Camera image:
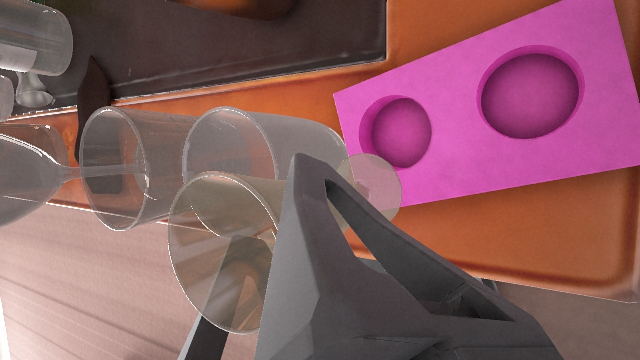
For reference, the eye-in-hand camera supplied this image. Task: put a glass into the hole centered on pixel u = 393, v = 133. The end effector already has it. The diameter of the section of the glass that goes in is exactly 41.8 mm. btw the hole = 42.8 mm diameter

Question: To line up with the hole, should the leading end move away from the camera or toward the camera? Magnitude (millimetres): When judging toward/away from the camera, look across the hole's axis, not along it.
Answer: Toward, 15 mm
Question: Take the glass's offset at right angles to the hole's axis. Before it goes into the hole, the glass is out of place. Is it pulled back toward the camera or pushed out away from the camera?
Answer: Pushed out
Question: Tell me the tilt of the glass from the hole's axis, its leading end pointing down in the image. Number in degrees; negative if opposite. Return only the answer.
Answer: 0
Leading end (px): (365, 191)
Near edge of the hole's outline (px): (431, 124)
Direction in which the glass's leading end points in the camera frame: [0.52, -0.12, 0.85]
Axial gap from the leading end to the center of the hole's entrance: 19 mm
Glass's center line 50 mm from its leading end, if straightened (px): (317, 208)
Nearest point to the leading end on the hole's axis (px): (380, 133)
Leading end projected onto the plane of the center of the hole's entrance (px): (378, 186)
